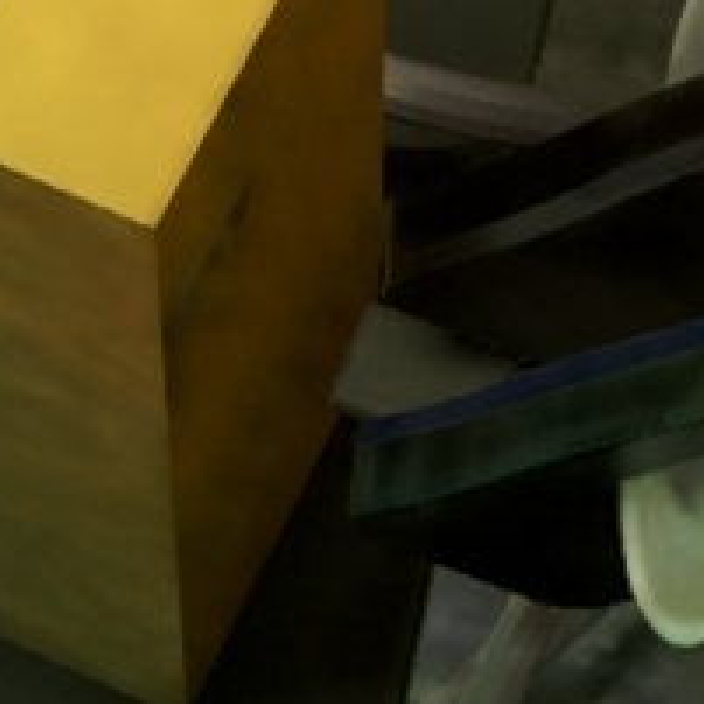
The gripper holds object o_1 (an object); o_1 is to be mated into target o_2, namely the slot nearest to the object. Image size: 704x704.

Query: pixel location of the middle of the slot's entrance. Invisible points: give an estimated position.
(218, 249)
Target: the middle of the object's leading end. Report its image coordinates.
(345, 353)
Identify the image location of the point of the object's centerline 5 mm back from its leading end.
(415, 379)
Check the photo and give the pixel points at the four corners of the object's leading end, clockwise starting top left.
(367, 296), (364, 307), (324, 410), (327, 400)
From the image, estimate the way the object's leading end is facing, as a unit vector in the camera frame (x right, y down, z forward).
[-0.94, -0.35, 0.07]
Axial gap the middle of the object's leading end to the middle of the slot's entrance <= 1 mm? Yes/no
no
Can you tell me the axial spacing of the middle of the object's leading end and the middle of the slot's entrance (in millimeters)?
9.1 mm
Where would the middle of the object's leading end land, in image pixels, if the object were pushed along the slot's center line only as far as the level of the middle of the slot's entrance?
(223, 301)
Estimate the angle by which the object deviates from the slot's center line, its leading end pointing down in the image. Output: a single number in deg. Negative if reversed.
2
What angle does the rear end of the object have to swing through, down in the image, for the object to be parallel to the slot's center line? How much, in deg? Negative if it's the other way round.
2
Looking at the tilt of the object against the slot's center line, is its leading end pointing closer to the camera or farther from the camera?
closer
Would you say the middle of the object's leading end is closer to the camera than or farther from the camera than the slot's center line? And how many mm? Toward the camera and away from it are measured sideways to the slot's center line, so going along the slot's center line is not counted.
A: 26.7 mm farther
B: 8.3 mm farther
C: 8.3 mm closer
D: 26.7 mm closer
B
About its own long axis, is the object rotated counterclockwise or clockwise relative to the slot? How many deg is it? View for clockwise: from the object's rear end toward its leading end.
counterclockwise, 4 deg
